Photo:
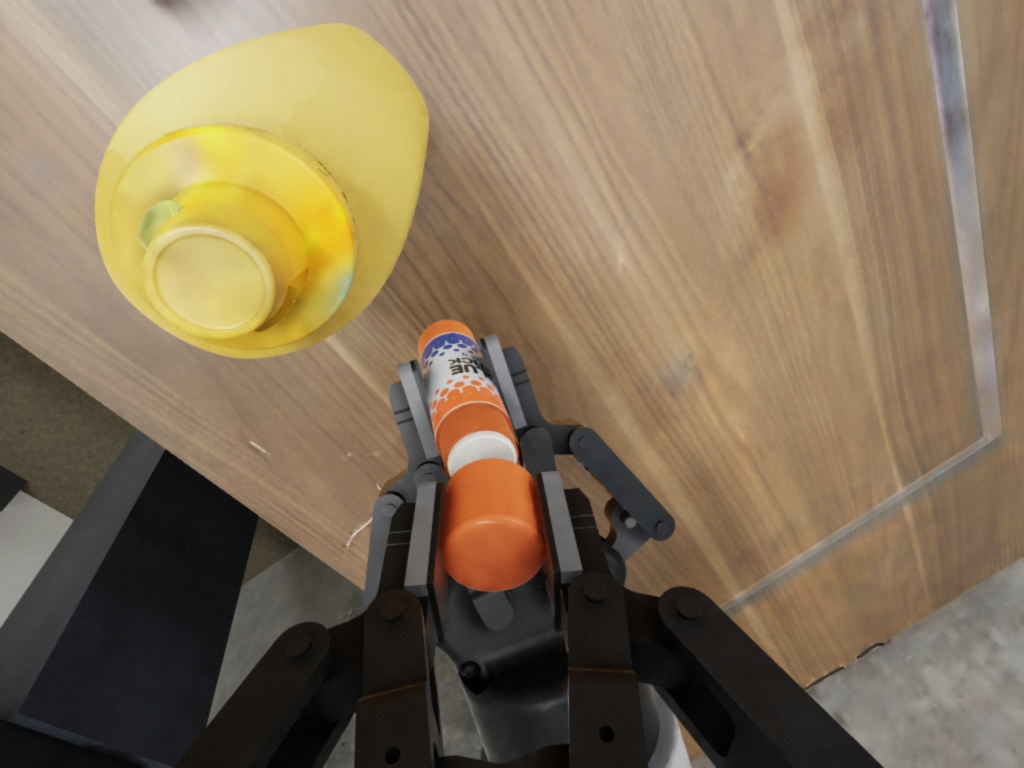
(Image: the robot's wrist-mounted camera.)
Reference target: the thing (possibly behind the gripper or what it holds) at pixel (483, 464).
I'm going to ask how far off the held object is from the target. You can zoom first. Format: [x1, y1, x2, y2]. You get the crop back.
[330, 360, 570, 600]
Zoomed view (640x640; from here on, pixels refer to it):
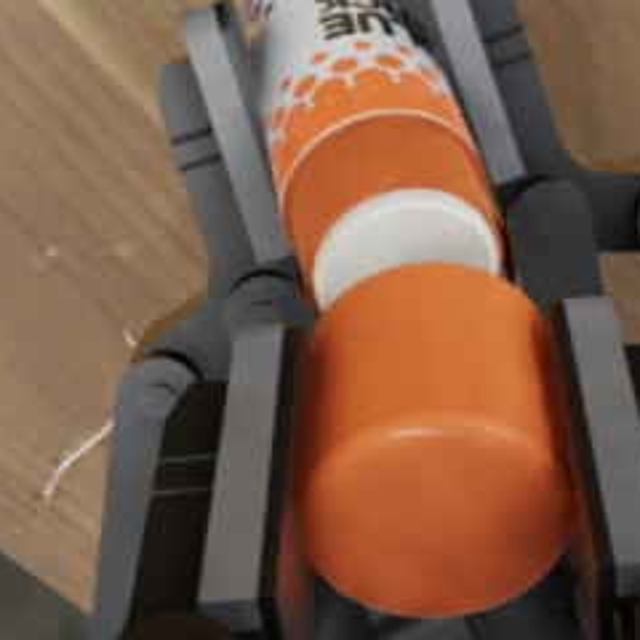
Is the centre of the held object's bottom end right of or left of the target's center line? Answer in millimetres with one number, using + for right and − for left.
-0.7
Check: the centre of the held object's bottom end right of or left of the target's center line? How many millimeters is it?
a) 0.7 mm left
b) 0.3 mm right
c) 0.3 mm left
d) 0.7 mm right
a
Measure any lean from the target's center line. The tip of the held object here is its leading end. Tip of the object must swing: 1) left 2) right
1
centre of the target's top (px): [410, 279]
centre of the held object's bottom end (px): [430, 359]
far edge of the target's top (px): [432, 347]
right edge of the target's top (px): [499, 249]
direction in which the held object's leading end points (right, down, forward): [-0.06, -0.48, 0.87]
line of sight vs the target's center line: 38°
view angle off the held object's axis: 41°
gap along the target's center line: 15.5 mm
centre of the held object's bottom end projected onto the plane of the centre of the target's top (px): [404, 277]
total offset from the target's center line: 0.9 mm
